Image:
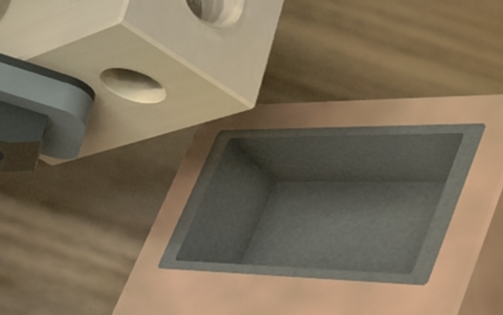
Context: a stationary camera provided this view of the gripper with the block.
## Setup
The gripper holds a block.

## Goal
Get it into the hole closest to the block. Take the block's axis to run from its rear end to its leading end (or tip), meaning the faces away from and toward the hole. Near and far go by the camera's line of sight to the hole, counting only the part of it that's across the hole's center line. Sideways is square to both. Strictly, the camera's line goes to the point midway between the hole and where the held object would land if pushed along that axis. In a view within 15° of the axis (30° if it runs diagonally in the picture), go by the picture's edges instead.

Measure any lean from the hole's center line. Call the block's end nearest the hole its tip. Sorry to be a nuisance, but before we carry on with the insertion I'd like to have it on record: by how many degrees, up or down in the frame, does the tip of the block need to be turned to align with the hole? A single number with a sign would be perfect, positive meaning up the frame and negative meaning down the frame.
-9°

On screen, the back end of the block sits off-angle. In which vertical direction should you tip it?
Up

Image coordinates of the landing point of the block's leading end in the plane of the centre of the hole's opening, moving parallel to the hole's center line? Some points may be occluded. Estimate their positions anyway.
(287, 182)

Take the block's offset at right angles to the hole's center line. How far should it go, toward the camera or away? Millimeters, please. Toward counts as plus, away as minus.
+10 mm

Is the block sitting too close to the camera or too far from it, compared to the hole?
Too far

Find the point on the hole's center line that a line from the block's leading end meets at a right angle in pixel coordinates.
(192, 87)

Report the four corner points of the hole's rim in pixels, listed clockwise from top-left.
(229, 137), (464, 132), (411, 274), (174, 260)

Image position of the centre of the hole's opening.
(312, 199)

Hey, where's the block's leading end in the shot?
(167, 71)

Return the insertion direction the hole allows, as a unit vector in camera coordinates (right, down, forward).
[0.55, 0.51, 0.67]

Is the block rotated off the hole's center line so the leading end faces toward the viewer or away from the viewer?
toward

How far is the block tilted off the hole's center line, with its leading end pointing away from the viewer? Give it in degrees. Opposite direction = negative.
-4

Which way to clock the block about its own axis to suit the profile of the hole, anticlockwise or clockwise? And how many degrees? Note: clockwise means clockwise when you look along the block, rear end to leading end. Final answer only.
clockwise, 5 degrees

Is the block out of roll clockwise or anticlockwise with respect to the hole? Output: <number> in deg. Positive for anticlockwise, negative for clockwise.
+5

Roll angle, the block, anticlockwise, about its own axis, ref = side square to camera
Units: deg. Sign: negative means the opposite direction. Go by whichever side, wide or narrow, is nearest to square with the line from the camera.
+30

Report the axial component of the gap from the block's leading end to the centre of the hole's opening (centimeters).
3.9 cm
